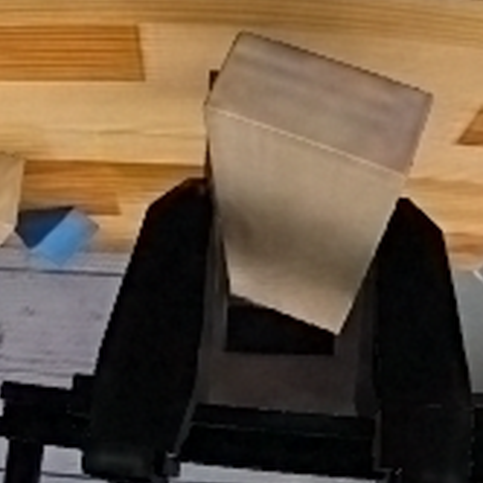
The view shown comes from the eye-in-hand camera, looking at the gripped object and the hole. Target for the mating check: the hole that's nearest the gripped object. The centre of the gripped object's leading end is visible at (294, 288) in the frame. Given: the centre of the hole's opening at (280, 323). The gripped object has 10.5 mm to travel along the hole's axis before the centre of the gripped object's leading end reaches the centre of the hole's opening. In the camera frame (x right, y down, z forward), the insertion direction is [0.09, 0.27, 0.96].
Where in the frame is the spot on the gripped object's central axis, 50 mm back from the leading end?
(303, 216)
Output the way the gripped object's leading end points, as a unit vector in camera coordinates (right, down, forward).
[0.09, 0.27, 0.96]
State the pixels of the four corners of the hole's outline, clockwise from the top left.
(224, 292), (339, 295), (338, 355), (221, 352)
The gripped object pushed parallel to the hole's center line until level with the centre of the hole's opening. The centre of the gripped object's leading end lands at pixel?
(293, 298)
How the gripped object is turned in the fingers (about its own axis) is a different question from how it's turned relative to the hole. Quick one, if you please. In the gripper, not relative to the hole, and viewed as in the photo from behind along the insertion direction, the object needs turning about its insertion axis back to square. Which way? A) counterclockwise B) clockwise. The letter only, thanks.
A
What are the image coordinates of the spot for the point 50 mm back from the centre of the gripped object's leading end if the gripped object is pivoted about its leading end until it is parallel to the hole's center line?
(303, 215)
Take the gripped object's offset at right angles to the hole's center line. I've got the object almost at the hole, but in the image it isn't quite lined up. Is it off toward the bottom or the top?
top
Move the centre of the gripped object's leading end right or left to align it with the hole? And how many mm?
left, 3 mm
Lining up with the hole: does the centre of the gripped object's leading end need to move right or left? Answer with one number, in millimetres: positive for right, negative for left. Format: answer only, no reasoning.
-3
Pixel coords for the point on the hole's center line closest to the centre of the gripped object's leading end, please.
(281, 314)
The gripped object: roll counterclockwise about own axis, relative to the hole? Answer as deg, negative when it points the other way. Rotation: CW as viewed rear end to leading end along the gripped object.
-20.6
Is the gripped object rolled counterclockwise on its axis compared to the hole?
no
